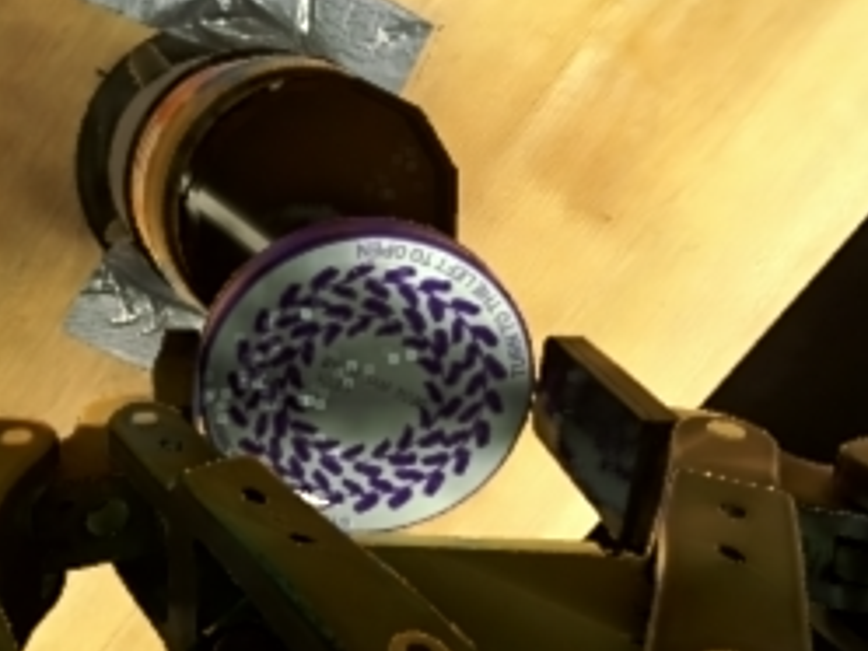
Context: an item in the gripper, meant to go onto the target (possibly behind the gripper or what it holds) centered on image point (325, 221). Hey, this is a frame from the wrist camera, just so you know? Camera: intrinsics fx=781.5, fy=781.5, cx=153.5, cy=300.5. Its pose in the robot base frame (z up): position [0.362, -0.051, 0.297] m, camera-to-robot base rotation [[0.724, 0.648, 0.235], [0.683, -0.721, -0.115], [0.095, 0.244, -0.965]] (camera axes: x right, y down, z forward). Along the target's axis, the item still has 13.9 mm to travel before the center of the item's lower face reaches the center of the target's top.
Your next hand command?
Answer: Swing the item's back end 9.3° right and 4.2° up in the image, pivoting on its leading end. Shift the item 3.7 mm left and 29.8 mm up in the image. Then guide it straight on.
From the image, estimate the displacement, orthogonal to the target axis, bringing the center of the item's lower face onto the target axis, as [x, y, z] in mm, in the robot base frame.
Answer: [-23.1, 19.2, 0.0]
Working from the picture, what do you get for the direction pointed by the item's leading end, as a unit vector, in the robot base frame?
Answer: [0.07, 0.16, -0.98]
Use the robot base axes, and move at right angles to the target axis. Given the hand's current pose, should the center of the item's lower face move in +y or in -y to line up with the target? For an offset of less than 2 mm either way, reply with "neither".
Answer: +y
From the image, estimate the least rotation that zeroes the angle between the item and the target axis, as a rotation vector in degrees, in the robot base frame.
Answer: [-9, 4, 0]
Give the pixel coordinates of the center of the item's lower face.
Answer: (356,374)
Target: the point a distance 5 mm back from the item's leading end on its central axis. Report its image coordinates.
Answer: (360,384)
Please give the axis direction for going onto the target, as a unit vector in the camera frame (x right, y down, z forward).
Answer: [-0.09, -0.24, 0.97]
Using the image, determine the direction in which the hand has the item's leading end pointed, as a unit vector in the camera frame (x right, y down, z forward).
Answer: [0.07, -0.31, 0.95]
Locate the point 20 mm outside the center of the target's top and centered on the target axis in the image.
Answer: (358,237)
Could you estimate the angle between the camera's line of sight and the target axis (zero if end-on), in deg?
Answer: 19.7°
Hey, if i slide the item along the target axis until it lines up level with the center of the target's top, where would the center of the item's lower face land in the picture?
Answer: (334,353)
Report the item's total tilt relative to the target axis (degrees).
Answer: 10.2°
